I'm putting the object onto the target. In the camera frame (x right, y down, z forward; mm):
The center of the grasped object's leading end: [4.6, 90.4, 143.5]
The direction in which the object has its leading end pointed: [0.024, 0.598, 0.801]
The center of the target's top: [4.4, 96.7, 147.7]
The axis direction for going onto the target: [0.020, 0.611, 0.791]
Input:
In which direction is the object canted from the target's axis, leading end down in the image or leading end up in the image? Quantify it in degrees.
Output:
up, 1°
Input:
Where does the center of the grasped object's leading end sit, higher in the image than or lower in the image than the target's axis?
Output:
higher
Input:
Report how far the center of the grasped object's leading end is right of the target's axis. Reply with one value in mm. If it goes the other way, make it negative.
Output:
0.3
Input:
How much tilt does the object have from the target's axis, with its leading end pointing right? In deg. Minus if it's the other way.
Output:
0
